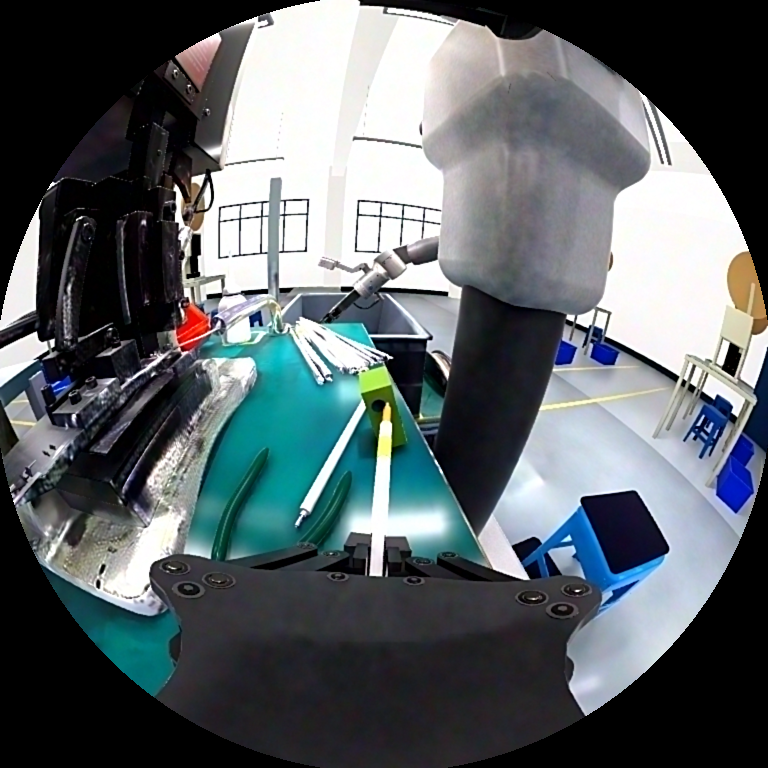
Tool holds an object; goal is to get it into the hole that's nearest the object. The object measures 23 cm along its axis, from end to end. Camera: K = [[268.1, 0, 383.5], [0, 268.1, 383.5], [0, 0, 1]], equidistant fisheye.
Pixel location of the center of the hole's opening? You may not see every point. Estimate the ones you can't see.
x=378, y=406
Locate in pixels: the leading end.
x=387, y=403
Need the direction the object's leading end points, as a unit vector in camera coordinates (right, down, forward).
[0.05, -0.49, 0.87]
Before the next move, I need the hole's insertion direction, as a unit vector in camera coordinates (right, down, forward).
[-0.12, -0.46, 0.88]
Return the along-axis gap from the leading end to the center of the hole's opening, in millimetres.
3
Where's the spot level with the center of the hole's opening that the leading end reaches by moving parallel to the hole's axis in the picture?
x=387, y=401
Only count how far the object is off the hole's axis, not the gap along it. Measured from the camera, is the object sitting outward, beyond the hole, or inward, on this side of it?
Inward
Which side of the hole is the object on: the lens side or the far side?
the lens side
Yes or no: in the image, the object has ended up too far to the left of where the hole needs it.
No
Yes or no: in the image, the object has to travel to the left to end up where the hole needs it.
Yes
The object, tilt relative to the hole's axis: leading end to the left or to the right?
right
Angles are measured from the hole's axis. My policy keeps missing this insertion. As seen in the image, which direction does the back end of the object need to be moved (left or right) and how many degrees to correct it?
Right, 10 degrees
